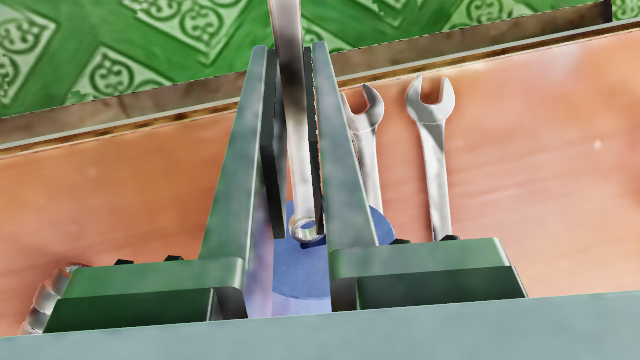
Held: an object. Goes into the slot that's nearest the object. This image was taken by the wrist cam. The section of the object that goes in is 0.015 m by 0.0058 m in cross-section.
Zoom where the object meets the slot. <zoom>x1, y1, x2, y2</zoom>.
<zoom>220, 110, 380, 270</zoom>
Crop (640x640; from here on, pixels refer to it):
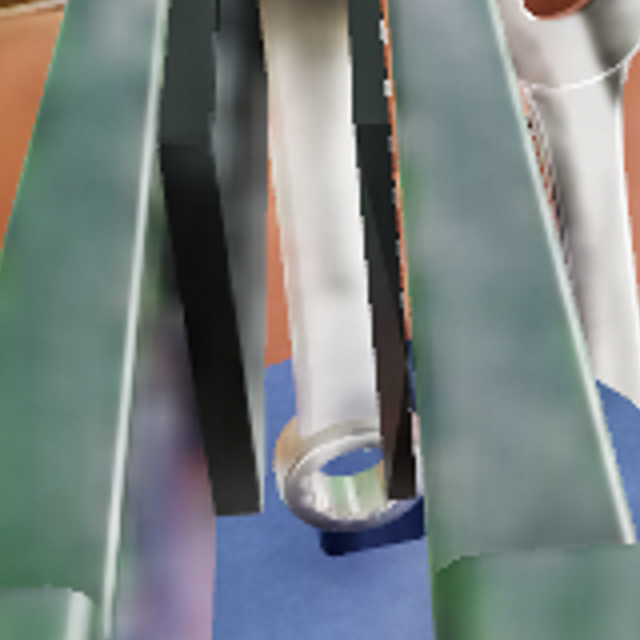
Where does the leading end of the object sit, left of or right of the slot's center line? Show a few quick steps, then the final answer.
Leading end at [359, 513], slot at [395, 521]
Gap along the axis ≈ 1.7 mm
Pushed straight in, it lands at [360, 526]
Its miss has a component of 35.3 px left
Scale that way ≈ 10.08 px/mm
Offset = 35.3 / 10.08 = 3.5 mm
=> left
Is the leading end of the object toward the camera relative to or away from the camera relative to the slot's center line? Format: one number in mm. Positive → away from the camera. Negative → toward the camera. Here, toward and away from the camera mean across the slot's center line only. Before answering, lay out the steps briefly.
Leading end at [359, 513], slot at [395, 521]
Gap along the axis ≈ 1.7 mm
Pushed straight in, it lands at [360, 526]
Its miss has a component of 1.5 px toward the camera
Scale that way ≈ 6.81 px/mm
Offset = 1.5 / 6.81 = 0.2 mm
=> -0.2
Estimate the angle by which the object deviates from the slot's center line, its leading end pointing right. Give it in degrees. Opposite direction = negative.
0
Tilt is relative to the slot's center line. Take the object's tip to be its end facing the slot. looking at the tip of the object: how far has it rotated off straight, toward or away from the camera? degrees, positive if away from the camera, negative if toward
+7°
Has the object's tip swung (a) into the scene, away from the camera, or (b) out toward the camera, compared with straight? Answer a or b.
a
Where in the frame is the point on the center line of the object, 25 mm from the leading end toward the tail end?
[337, 334]
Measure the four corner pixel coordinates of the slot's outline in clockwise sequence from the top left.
[312, 516], [464, 484], [480, 526], [324, 559]
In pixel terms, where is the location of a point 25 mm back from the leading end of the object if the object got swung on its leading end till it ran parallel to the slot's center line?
[335, 311]
